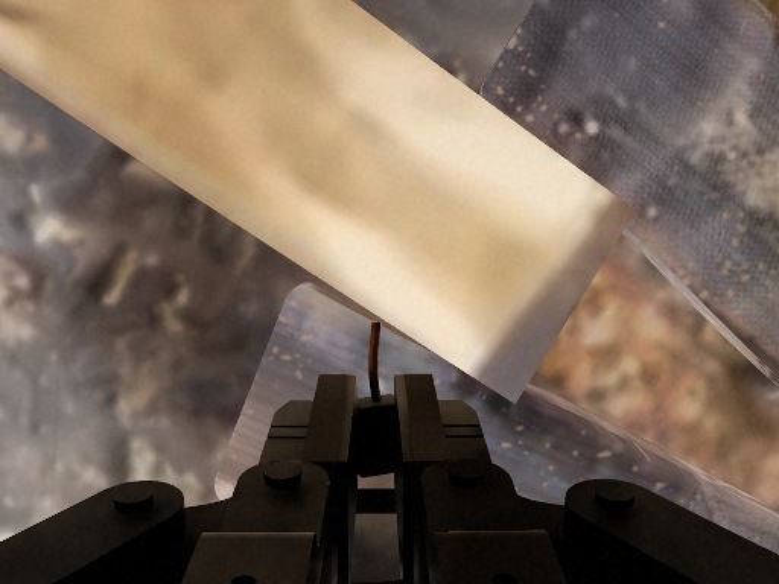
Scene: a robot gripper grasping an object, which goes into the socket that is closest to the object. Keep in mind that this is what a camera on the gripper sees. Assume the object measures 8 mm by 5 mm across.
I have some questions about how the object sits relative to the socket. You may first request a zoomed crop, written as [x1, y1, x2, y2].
[250, 320, 500, 570]
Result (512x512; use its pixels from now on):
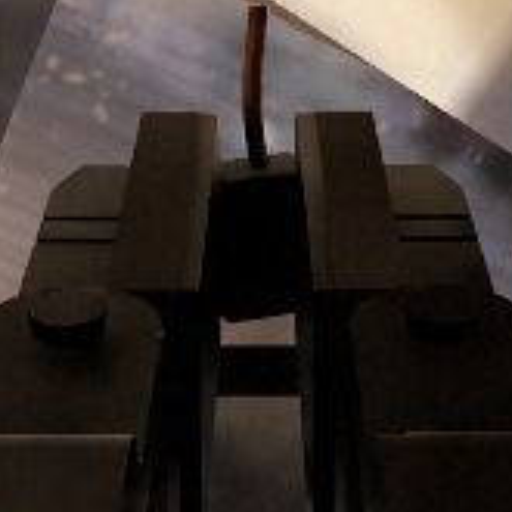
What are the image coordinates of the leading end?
(260, 307)
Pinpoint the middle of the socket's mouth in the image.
(248, 370)
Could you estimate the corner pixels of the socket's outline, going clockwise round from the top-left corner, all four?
(191, 345), (308, 344), (309, 396), (186, 396)
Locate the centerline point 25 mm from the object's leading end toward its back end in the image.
(259, 49)
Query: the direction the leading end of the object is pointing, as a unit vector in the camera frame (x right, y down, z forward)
[0.00, 0.96, 0.28]
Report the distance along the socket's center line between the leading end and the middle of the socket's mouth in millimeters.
7 mm
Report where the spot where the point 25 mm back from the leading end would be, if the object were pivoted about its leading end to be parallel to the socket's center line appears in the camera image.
(256, 58)
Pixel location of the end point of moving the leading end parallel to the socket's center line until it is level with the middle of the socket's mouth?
(261, 369)
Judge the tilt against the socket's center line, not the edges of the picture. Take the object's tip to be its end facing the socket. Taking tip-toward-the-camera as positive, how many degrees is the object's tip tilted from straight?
5 degrees
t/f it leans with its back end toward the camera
false
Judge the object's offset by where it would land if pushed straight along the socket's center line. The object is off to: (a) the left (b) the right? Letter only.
b
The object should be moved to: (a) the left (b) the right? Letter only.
a
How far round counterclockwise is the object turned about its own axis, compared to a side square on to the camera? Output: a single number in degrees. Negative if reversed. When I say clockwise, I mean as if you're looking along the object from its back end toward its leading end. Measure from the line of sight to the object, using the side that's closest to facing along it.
+18
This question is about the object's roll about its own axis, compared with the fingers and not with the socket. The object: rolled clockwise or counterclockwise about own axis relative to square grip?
counterclockwise
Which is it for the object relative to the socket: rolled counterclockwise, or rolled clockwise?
counterclockwise
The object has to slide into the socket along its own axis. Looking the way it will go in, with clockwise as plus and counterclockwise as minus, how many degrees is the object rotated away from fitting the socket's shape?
-19°
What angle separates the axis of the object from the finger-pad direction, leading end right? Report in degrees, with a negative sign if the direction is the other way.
0
